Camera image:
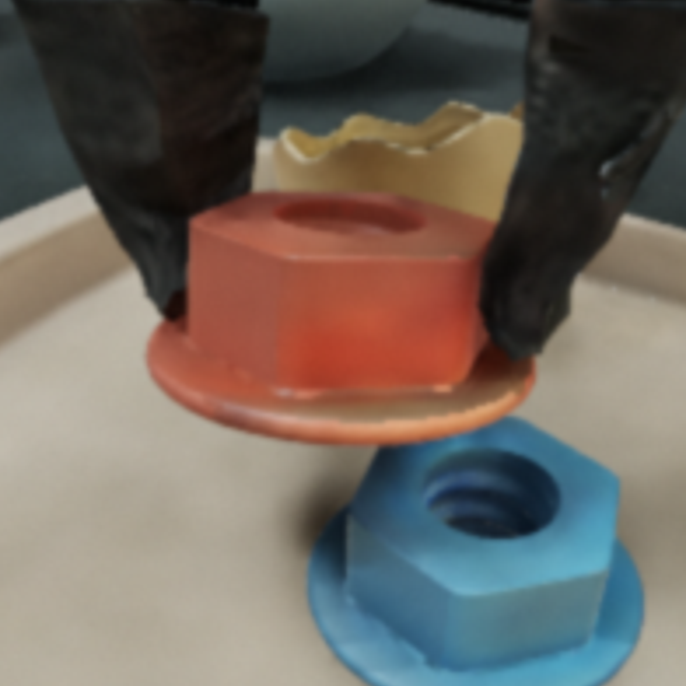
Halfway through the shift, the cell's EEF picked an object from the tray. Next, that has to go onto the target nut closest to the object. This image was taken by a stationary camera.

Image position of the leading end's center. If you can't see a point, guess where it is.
(341, 362)

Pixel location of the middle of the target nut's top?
(491, 490)

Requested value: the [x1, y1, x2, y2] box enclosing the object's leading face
[146, 302, 534, 452]

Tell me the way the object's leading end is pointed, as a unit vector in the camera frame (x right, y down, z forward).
[-0.13, 0.90, 0.41]

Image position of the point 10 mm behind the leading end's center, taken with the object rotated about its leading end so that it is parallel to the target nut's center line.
(345, 259)

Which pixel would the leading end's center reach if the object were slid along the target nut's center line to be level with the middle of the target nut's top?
(338, 455)

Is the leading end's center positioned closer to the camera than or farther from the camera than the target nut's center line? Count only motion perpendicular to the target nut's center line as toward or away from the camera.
Farther

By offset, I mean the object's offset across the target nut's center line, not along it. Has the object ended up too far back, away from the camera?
Yes

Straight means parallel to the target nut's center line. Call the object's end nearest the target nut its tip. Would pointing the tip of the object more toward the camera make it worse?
Yes
